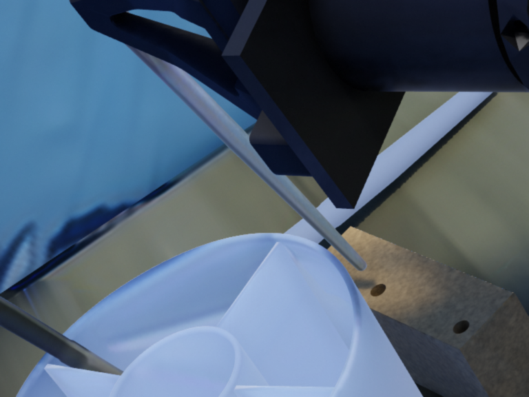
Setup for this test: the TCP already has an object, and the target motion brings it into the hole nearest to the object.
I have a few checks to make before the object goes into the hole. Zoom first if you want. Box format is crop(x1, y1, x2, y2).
crop(300, 180, 430, 310)
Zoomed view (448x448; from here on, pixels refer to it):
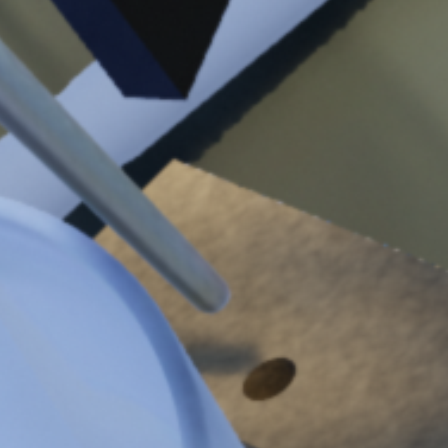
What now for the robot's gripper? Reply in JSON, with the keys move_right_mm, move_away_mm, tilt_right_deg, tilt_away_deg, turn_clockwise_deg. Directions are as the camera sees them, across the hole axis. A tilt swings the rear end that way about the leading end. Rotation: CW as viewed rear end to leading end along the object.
{"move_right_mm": 0.0, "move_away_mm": -2.2, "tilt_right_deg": 10, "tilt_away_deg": 2, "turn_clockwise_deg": 0}
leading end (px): [220, 304]
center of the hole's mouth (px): [269, 379]
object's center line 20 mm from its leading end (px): [102, 185]
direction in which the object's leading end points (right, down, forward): [0.59, 0.59, 0.54]
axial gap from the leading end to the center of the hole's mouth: 0.93 cm
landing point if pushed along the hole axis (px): [261, 368]
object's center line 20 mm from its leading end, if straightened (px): [128, 162]
